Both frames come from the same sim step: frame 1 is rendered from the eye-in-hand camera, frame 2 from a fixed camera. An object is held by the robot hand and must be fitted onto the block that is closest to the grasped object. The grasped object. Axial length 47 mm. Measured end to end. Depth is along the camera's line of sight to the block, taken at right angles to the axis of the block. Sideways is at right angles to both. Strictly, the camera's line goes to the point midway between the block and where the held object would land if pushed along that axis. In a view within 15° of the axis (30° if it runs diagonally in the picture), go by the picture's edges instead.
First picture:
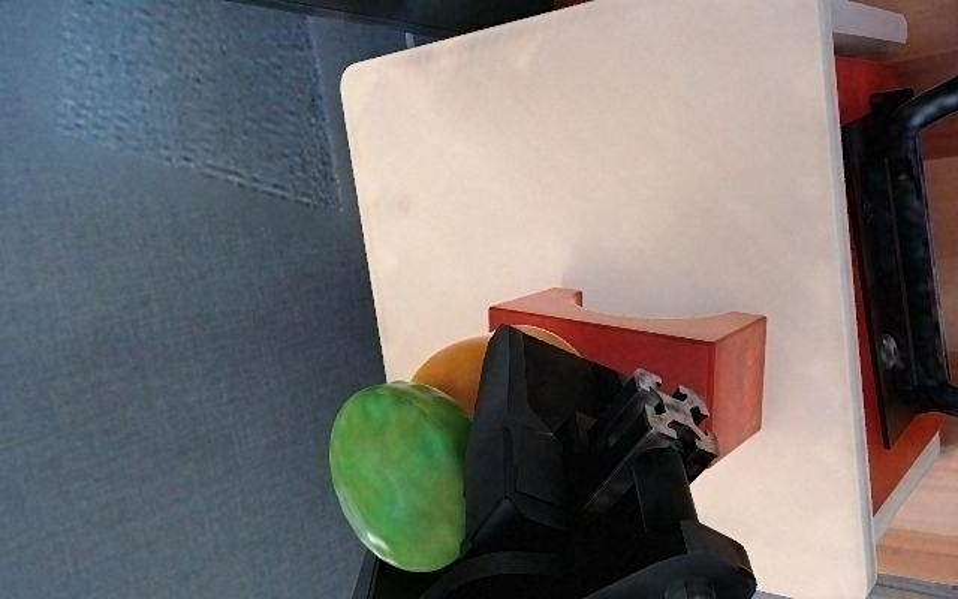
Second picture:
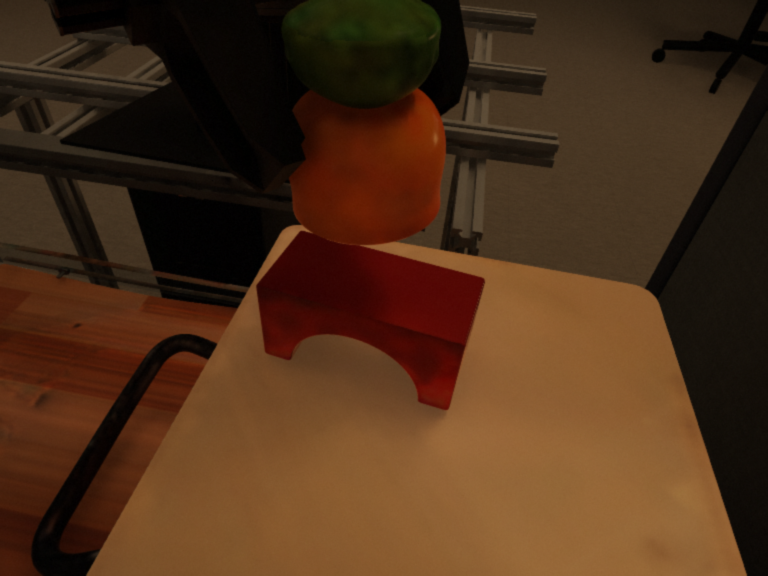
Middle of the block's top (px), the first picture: [588, 382]
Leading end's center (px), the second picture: [366, 202]
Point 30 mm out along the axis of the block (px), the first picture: [510, 419]
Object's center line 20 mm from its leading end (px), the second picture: [364, 126]
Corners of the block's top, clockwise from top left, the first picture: [485, 305], [713, 342], [708, 472], [488, 414]

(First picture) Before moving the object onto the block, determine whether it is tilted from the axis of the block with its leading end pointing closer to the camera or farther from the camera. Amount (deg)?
4 degrees farther

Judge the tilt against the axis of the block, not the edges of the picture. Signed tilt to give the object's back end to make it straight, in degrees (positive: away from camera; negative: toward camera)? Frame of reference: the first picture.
+4°
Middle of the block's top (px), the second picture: [373, 280]
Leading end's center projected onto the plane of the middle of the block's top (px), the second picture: [363, 281]
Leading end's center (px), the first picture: [531, 411]
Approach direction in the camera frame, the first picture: [0.63, -0.18, 0.75]
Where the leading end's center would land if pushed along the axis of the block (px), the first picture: [598, 379]
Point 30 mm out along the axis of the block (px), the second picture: [379, 190]

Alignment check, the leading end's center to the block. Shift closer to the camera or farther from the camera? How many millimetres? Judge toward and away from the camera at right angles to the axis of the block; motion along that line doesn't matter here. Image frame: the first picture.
3 mm farther

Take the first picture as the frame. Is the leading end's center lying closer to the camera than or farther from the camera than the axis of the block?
Closer
